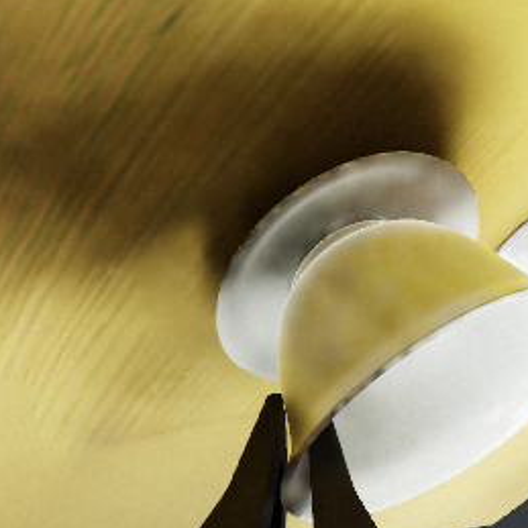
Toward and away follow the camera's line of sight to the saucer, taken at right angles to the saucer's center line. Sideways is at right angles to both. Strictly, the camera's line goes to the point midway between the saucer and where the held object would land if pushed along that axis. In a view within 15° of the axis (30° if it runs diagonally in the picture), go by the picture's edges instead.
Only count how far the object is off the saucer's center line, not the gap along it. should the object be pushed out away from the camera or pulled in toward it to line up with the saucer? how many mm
pushed out away from the camera, 17 mm

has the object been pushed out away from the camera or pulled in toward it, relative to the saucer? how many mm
pulled in toward the camera, 17 mm
